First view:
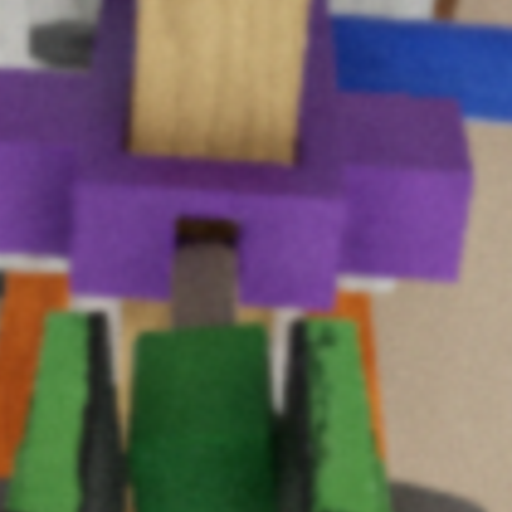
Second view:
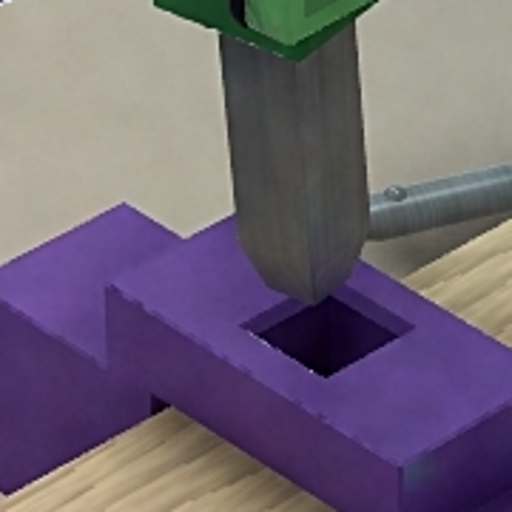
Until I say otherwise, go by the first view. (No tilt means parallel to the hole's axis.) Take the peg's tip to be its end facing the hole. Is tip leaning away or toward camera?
away
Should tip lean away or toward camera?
toward
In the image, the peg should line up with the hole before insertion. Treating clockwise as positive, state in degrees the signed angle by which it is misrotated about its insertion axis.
-9.0°
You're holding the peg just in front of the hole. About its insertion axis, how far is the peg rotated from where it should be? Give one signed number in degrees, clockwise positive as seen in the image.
-9.0°
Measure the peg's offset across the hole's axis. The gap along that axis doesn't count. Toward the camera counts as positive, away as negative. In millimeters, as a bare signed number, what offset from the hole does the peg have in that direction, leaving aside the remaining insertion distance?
2
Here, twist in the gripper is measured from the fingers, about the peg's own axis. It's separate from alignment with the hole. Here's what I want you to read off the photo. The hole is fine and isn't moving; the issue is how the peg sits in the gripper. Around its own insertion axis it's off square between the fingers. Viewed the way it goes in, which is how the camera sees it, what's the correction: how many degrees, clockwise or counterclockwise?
7.3 degrees clockwise
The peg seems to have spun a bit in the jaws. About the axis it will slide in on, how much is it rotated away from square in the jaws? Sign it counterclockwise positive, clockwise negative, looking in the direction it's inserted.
7.3°
